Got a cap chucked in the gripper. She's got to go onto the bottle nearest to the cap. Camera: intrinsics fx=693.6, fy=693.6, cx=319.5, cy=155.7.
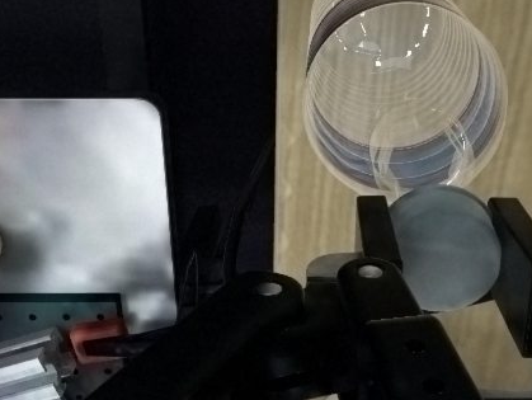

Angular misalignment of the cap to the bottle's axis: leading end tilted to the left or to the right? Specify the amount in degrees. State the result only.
1 degree left
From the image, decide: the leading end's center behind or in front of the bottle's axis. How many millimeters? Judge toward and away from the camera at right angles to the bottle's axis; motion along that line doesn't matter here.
14 mm behind
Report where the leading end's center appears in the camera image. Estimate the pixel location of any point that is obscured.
(435, 238)
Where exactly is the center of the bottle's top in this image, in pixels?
(424, 167)
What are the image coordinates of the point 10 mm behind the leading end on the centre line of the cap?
(442, 259)
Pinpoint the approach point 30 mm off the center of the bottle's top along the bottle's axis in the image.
(442, 224)
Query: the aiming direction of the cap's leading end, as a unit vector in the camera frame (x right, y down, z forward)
[0.00, -0.39, 0.92]
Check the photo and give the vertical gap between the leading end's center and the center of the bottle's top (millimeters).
11
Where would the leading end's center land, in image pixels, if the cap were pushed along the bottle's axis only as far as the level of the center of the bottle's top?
(429, 217)
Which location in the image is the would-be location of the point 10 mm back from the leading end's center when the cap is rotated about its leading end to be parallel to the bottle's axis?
(442, 259)
